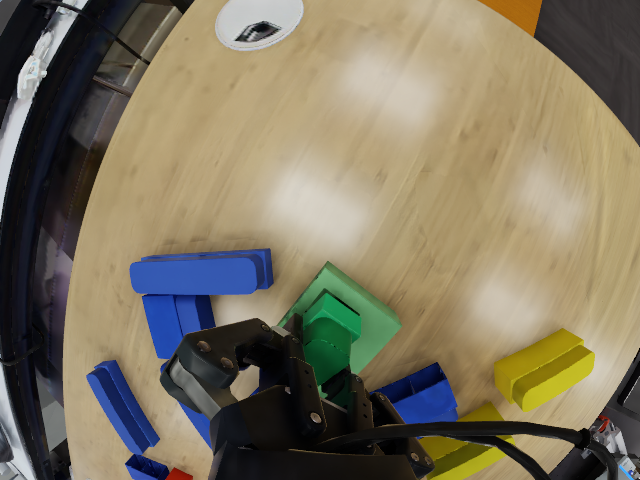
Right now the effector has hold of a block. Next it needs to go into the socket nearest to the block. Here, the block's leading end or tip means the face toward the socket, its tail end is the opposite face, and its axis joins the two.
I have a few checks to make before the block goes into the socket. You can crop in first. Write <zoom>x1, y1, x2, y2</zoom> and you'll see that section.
<zoom>200, 230, 390, 420</zoom>
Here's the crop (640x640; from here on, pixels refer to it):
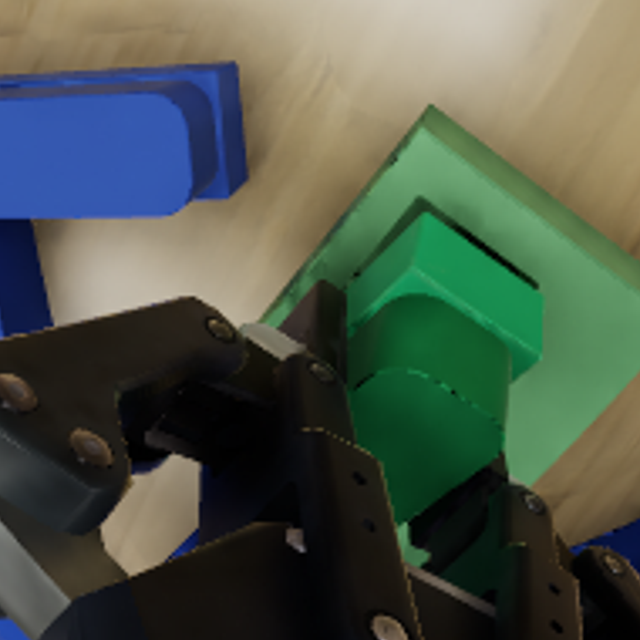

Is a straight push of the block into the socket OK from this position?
No. Swing the block's tail end 17.7 deg nearer to the camera, pivoting on its leading end. Turn it 2.2 deg anticlockwise, as seen from its tail end. Shift the block 6 mm further from the camera. Then slide it straight in.

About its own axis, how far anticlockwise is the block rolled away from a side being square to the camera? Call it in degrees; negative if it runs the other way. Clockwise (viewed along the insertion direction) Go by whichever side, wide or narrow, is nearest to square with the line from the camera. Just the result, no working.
-26.6

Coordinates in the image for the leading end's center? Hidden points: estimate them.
(391, 342)

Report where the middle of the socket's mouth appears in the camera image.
(389, 347)

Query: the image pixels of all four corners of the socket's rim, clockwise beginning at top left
(419, 193), (540, 284), (363, 481), (249, 400)

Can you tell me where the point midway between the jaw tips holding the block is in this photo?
(376, 371)

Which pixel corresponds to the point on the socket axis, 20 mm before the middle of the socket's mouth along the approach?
(379, 385)

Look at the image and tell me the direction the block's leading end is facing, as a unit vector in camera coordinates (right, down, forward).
[0.15, -0.38, 0.92]

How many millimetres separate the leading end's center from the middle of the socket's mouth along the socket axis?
12 mm

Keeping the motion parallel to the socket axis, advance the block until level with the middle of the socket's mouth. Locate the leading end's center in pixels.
(396, 322)

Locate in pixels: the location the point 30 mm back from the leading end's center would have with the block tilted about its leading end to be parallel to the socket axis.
(375, 405)
